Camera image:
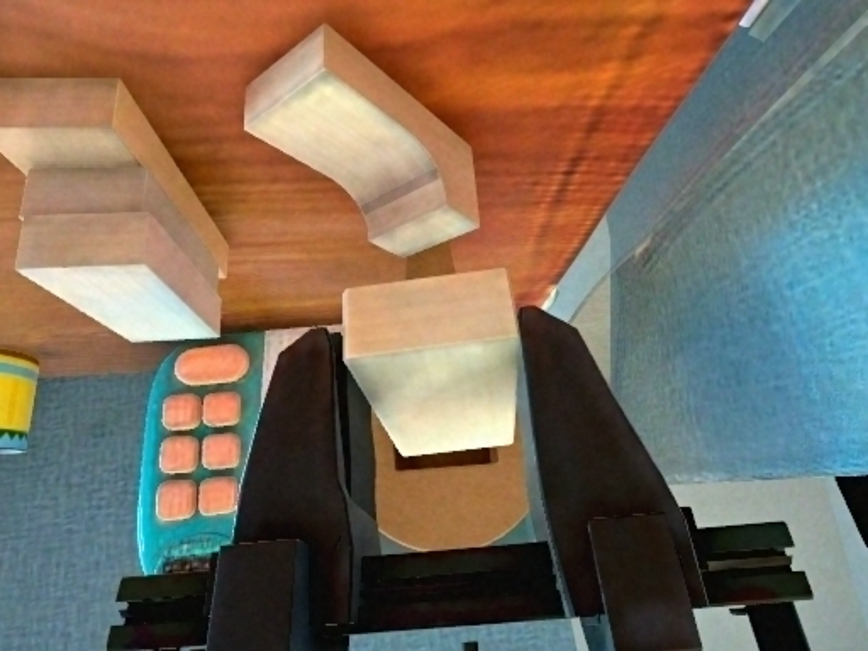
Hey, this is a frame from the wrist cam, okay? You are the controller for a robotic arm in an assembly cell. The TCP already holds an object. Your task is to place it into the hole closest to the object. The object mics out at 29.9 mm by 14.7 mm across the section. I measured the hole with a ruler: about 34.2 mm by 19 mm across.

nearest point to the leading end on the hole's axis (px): [454, 424]
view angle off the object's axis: 19°
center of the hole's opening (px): [444, 437]
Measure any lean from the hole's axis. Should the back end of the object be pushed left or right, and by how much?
Right, 10°
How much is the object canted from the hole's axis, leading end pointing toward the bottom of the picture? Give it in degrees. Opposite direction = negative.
+11
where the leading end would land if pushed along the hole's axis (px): [444, 437]
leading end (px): [454, 424]
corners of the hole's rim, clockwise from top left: [391, 412], [492, 405], [498, 463], [394, 471]
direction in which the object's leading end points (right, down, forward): [0.11, 0.48, 0.87]
